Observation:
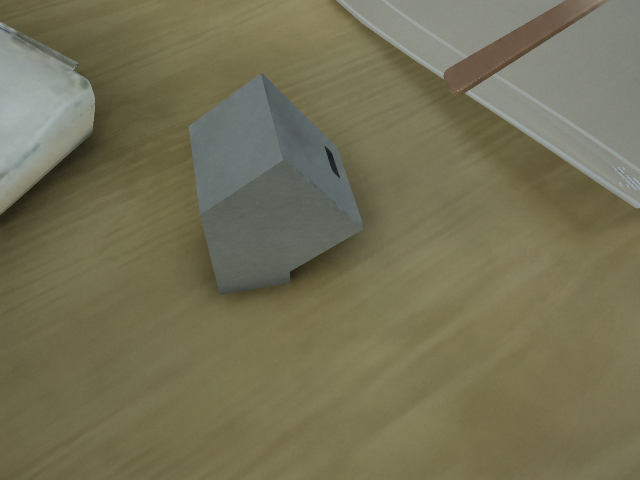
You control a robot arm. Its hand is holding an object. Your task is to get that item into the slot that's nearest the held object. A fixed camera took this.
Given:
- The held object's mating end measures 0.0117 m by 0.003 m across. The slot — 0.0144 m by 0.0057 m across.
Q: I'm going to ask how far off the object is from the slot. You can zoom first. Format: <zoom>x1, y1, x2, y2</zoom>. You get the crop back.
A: <zoom>300, 0, 590, 290</zoom>
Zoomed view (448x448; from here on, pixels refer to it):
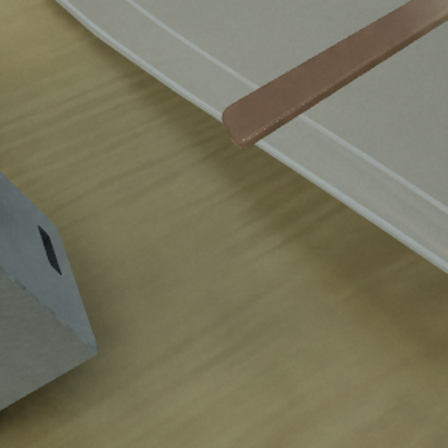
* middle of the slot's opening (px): [49, 249]
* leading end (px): [228, 132]
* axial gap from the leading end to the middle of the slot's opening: 49.4 mm
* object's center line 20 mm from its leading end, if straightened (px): [310, 80]
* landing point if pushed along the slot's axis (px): [46, 249]
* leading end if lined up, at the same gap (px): [229, 134]
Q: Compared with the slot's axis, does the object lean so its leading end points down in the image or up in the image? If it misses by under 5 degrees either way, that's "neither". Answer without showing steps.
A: neither
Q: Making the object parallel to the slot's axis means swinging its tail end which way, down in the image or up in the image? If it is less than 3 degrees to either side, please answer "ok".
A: ok
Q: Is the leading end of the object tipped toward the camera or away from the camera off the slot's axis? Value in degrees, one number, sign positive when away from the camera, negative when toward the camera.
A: -0.3
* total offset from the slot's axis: 2.1 mm
